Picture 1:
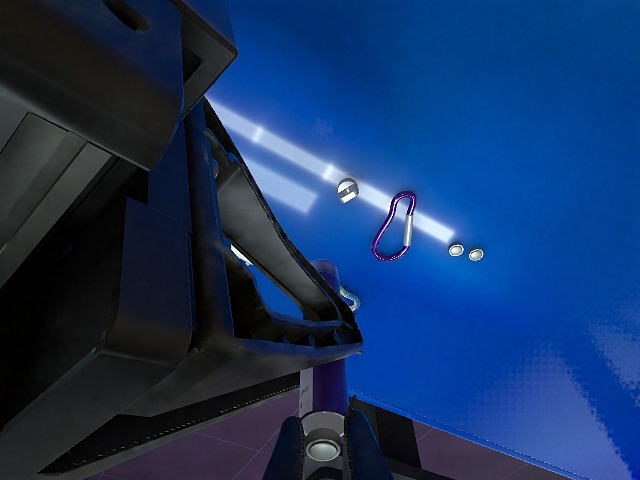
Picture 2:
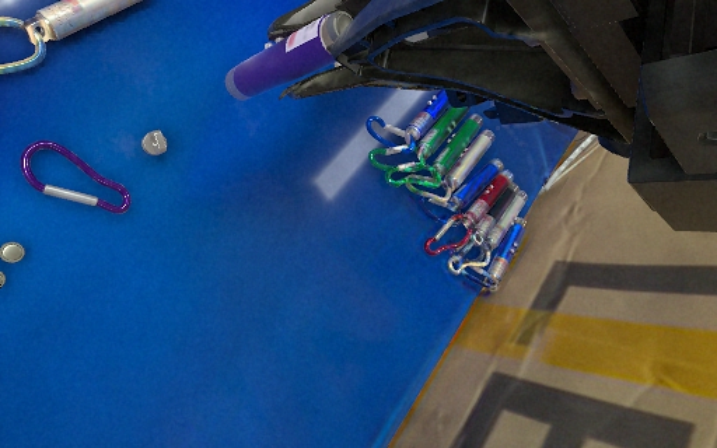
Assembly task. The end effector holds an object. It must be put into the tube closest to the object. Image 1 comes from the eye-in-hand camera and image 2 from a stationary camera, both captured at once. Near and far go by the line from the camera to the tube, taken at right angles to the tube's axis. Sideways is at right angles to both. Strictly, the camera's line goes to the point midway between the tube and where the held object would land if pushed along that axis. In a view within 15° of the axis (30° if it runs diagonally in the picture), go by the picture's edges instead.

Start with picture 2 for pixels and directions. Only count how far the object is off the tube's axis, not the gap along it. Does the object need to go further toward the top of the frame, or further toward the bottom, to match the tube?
Further toward the bottom

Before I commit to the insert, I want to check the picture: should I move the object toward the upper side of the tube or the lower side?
Move it toward the lower side in the picture.

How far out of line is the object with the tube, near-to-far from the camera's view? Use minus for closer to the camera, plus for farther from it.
-0.7 mm

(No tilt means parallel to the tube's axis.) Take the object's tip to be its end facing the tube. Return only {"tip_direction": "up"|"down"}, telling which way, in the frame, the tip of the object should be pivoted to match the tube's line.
{"tip_direction": "down"}
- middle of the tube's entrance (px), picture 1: [324, 425]
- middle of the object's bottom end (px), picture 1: [322, 439]
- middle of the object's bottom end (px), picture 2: [337, 29]
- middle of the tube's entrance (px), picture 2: [336, 36]
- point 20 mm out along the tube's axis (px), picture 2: [383, 11]
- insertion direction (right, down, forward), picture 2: [-0.63, 0.02, 0.78]
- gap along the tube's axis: 2.4 mm
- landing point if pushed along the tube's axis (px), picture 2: [332, 32]
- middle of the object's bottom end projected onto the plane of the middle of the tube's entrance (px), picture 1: [322, 429]

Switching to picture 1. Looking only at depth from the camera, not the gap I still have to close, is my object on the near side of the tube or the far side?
It's on the far side.

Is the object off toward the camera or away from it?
away
